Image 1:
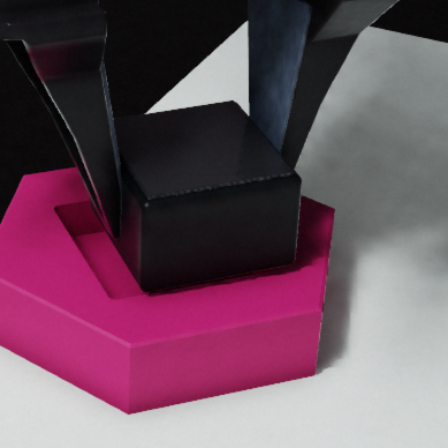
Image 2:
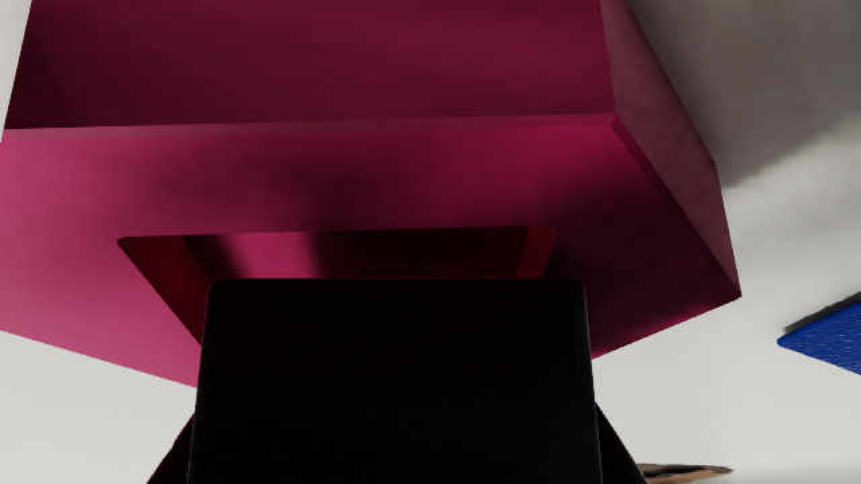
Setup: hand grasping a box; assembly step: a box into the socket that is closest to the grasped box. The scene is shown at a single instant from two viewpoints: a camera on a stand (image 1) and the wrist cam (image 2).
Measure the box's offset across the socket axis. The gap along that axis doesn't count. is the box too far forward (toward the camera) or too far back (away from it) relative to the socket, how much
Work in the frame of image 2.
too far back, 5 mm
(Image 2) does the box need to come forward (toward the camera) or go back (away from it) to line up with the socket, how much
forward, 5 mm
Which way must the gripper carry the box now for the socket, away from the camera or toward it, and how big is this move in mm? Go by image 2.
Toward the camera, 5 mm.
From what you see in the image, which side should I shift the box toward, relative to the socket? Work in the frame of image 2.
The left
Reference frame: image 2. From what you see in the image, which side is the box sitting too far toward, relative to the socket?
The right
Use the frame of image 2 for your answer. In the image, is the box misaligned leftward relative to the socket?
No
